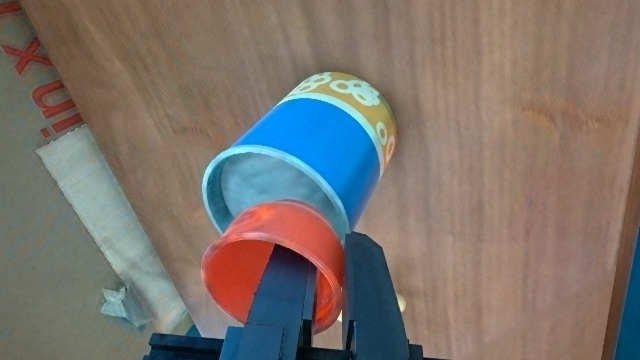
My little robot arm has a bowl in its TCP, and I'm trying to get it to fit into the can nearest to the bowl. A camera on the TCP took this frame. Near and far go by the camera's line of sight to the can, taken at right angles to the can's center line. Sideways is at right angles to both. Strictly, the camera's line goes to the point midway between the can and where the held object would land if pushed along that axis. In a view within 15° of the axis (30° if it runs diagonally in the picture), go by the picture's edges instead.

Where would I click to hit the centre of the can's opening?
(271, 218)

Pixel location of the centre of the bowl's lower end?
(296, 227)

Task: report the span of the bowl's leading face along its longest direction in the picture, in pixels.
76 px

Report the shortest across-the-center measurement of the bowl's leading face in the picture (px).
55 px

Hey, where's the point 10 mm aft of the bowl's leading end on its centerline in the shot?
(289, 245)

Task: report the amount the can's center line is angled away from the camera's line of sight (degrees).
49°

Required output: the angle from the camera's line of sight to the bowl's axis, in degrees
44°

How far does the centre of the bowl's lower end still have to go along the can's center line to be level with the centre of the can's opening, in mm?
3.2 mm

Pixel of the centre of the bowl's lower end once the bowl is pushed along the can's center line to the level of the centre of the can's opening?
(300, 222)

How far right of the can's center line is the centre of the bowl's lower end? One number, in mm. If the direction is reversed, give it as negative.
+10.1

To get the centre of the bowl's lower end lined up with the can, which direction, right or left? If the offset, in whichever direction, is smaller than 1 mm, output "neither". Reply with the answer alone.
Left

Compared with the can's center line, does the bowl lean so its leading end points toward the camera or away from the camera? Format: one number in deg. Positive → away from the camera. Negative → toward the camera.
+5

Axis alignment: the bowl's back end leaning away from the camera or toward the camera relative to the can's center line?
Toward

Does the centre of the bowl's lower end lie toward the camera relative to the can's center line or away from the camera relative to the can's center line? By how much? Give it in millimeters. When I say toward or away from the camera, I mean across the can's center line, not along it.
Toward, 8.3 mm

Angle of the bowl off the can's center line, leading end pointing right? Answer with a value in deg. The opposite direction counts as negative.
-7

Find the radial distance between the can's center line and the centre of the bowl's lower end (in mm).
13.0 mm
